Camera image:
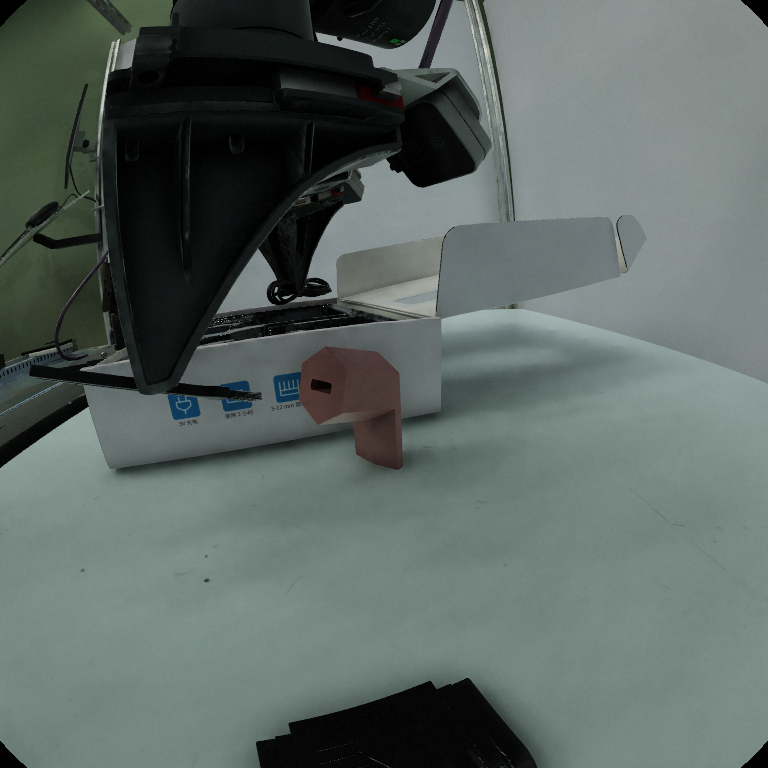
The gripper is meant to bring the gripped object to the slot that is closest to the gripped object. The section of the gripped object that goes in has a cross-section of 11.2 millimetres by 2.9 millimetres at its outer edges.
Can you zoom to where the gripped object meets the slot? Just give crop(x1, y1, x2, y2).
crop(110, 290, 350, 530)
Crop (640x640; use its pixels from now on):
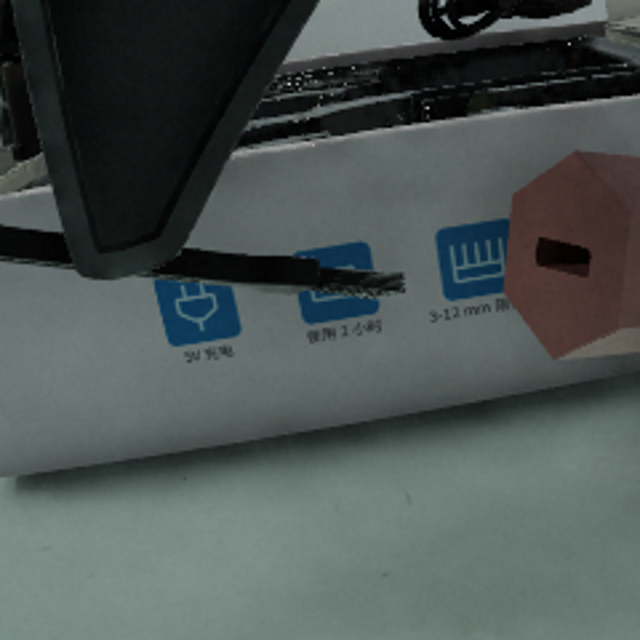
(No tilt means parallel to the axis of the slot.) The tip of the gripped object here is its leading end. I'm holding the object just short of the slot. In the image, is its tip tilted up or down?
Down
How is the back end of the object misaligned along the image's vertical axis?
Tilted up
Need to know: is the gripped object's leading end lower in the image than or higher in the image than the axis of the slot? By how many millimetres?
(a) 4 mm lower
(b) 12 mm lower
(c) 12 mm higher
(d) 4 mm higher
a
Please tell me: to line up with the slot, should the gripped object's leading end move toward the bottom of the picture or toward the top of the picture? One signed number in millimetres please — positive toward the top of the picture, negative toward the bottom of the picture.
4
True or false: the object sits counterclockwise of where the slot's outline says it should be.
True.
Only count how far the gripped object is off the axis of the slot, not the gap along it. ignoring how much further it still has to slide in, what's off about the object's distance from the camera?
it's too far
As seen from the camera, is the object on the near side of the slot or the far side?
far
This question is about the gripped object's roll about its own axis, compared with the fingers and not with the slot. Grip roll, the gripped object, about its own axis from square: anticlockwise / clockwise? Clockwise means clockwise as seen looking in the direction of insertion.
Anticlockwise
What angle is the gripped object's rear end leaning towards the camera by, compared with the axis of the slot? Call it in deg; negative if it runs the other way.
-10
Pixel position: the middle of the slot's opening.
[562, 256]
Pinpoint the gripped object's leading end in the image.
[395, 286]
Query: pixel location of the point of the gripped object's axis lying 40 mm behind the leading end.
[96, 255]
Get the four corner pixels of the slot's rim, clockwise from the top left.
[537, 236], [592, 248], [588, 278], [534, 264]
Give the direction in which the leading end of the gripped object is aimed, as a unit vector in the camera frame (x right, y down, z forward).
[0.75, 0.11, 0.65]
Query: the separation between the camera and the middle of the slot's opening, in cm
14.5 cm
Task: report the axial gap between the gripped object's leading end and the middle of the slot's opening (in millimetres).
28 mm
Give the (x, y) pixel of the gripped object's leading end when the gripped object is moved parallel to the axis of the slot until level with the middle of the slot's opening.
[553, 282]
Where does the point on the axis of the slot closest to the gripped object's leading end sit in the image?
[402, 257]
